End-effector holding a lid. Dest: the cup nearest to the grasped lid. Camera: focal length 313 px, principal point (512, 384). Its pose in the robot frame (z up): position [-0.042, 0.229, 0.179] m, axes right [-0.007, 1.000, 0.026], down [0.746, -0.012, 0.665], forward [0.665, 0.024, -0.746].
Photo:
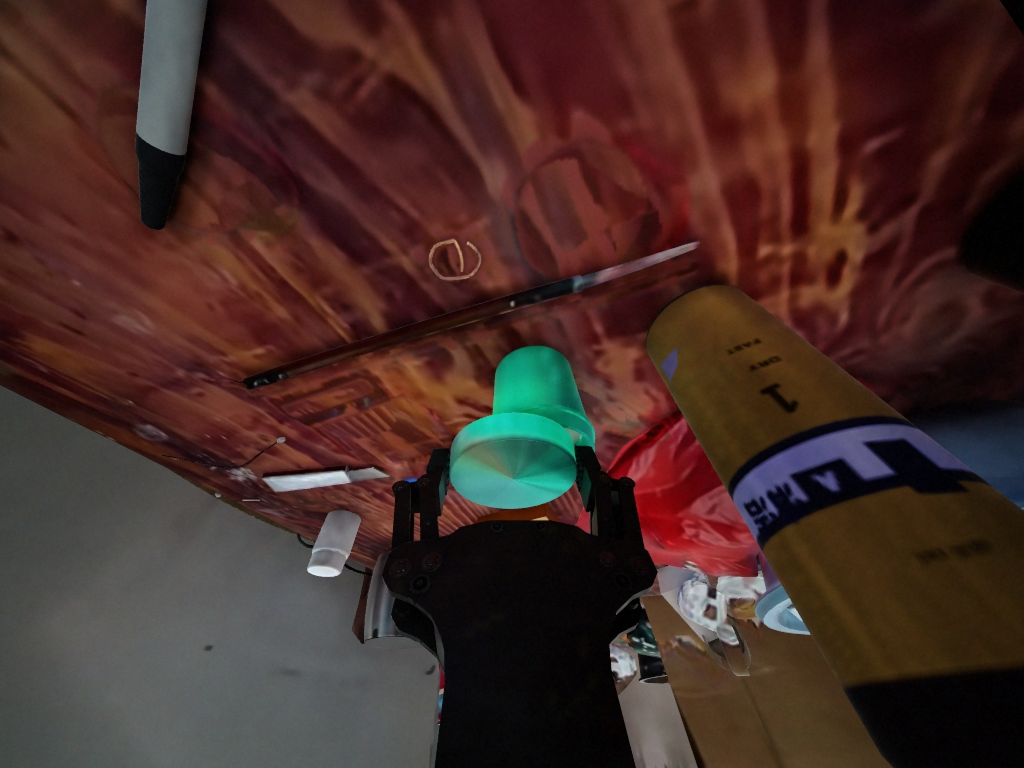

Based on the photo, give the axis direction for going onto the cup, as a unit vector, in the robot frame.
[0.00, 0.00, -1.00]
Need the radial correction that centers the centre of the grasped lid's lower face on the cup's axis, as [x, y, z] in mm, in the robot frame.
[8.8, 17.2, 0.0]
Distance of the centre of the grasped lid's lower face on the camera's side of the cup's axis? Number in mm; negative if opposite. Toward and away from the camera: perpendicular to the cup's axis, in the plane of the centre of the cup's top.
10.3
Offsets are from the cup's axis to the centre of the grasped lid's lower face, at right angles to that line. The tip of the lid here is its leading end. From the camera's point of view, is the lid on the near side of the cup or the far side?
The near side.
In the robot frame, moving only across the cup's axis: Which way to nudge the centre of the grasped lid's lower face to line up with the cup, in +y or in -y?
+y
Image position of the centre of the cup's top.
(542, 457)
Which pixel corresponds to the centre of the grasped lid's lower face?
(512, 453)
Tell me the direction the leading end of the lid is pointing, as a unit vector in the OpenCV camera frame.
[-0.03, -0.67, 0.74]
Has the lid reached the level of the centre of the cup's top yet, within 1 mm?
no
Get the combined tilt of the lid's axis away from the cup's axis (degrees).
1 deg
